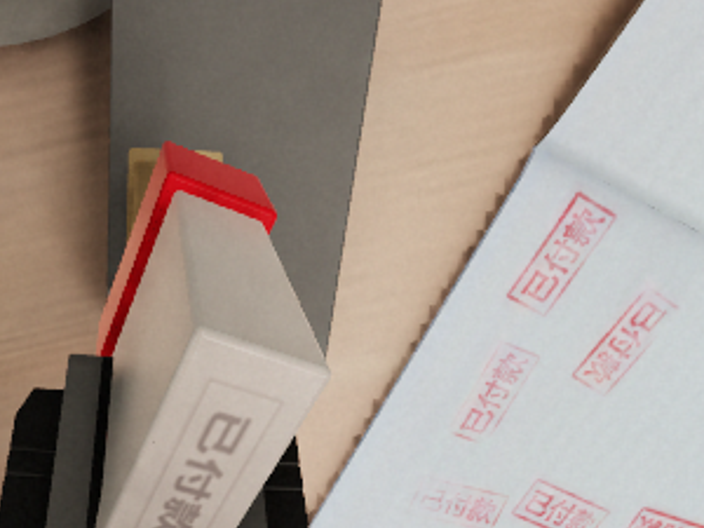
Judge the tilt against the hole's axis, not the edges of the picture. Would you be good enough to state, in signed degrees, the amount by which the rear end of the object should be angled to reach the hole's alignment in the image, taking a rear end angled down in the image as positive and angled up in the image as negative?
-13.7°
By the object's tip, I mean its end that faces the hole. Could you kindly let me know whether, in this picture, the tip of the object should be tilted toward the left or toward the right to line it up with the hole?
The tip should be tilted toward the left.
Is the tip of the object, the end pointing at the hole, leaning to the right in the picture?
Yes
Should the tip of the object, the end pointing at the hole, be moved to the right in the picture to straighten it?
No
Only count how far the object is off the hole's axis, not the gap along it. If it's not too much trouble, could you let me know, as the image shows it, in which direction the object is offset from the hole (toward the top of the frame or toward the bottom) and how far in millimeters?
Toward the top of the frame, 2.8 mm
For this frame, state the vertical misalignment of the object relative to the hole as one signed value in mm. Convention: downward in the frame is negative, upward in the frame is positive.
+2.8 mm
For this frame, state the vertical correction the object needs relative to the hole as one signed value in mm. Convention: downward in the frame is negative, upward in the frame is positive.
-2.8 mm
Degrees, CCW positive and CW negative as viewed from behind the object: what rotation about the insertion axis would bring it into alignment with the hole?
17.5°
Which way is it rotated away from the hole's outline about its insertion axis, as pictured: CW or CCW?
CW
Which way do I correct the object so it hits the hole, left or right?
right
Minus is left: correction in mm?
2.1 mm
